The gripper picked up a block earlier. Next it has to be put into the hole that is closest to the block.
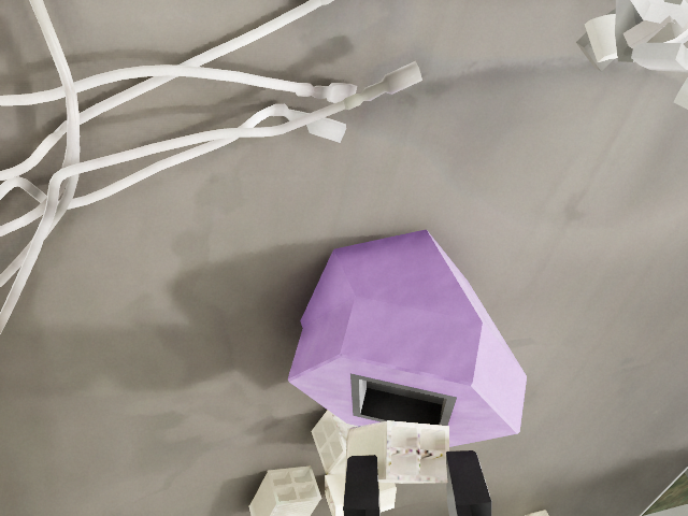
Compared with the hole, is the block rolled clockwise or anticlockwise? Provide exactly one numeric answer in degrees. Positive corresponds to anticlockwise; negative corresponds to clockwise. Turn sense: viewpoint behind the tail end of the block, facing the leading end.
-27
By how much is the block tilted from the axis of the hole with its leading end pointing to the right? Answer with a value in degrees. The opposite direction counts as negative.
-11
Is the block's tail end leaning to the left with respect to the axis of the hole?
No
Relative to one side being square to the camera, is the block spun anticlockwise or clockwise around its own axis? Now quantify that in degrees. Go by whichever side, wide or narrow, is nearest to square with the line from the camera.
28° clockwise
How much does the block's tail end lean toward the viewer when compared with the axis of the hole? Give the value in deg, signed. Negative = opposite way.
-11
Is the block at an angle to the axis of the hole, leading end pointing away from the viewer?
No
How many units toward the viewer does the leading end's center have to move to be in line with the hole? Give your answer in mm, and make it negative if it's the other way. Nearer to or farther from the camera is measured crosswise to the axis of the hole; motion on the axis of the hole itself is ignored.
-1
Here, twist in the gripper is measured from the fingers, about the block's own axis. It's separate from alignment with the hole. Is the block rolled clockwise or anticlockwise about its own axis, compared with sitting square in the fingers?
Clockwise
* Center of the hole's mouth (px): [400, 407]
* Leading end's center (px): [396, 426]
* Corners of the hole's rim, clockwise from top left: [359, 379], [447, 399], [437, 432], [360, 414]
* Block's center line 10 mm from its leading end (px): [395, 466]
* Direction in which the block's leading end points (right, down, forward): [0.04, -0.95, 0.32]
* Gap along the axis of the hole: 6 mm
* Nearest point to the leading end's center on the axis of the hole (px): [396, 427]
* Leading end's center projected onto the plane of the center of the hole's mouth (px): [400, 406]
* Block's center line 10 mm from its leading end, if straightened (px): [388, 464]
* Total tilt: 16°
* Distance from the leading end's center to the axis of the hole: 1 mm
